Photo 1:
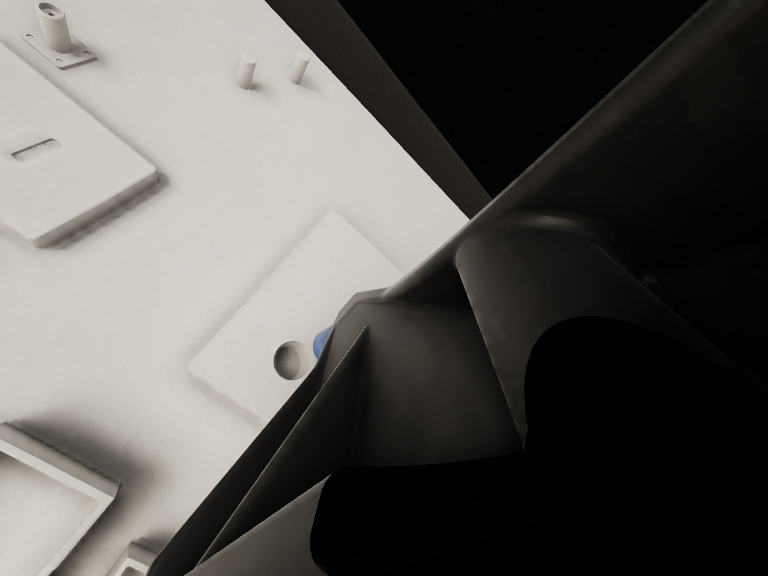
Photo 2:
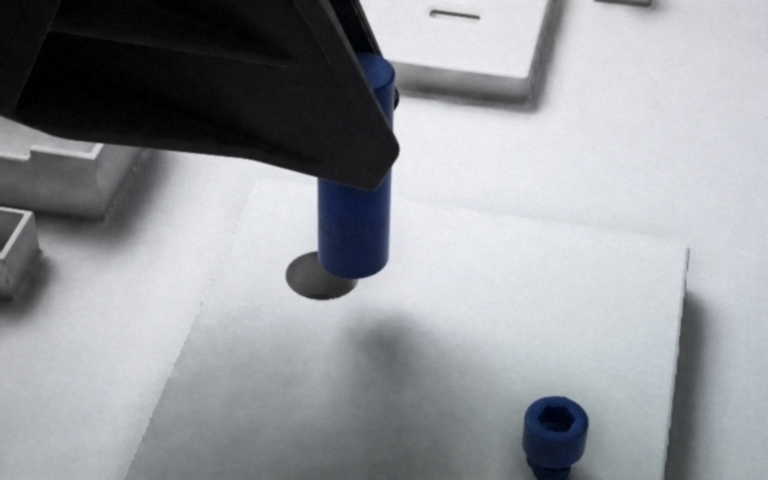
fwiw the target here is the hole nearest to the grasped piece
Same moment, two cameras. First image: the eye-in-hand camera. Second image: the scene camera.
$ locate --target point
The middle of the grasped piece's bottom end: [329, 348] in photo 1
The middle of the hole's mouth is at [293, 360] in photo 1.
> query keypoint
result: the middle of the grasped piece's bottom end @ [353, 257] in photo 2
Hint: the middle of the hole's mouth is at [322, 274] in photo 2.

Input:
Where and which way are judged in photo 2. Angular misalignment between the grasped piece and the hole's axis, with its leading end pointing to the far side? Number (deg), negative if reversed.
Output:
-1
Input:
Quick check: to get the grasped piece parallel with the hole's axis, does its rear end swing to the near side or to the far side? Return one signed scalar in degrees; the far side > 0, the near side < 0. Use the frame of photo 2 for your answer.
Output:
-1
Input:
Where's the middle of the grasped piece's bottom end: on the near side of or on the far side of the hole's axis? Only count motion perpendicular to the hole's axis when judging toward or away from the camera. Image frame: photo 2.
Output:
Near side
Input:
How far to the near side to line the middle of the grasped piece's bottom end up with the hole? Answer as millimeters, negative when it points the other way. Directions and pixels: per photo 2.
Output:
-9
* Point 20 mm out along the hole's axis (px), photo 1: [310, 352]
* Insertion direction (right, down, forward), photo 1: [-0.55, 0.32, 0.77]
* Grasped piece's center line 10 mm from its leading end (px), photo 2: [354, 221]
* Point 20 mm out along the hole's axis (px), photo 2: [322, 207]
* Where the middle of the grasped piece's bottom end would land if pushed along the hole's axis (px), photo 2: [353, 302]
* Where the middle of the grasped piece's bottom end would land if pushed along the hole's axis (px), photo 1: [317, 353]
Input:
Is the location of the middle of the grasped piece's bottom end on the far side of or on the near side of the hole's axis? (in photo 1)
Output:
Far side
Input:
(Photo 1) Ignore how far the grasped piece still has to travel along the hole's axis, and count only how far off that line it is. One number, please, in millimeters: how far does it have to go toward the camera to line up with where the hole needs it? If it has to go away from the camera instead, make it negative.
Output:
+11 mm
